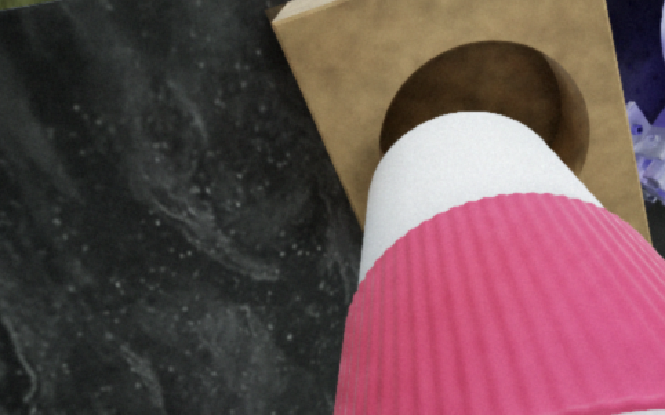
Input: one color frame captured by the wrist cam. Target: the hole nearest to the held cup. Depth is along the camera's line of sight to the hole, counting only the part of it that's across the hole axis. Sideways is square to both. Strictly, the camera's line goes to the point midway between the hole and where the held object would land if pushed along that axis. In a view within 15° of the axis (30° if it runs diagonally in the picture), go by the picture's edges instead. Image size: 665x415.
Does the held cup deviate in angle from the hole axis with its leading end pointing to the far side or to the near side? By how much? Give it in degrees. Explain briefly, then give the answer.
Leading end at [465, 199]
50 mm back along its center line: [495, 294]
If it were straight, that would be at [499, 286]
The difference has a component of 6.2 px to the far side
At about 3.03 px/mm, that's 6.2 / 3.03 = 2.0 mm
Its rear end leans asin(2.0 / 50) = 2° that way, so its leading end points to the near side
Answer: near side, 2 degrees
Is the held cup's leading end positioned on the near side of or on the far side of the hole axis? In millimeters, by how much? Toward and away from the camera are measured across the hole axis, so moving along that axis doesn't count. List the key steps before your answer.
Leading end at [465, 199], hole at [486, 147]
Gap along the axis ≈ 2.8 mm
Pushed straight in, it lands at [463, 195]
Its miss has a component of 34.1 px to the far side
Scale that way ≈ 2.55 px/mm
Offset = 34.1 / 2.55 = 13.4 mm
Answer: far side, 13.4 mm
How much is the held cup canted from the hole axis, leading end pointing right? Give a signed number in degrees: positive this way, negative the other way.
2
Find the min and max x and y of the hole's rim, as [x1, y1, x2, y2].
[379, 40, 589, 239]
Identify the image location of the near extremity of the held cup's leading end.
[425, 120]
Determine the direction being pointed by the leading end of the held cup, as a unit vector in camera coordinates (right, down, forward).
[-0.11, -0.41, 0.90]
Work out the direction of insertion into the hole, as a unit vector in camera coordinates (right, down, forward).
[-0.13, -0.37, 0.92]
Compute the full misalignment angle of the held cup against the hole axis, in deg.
3 degrees
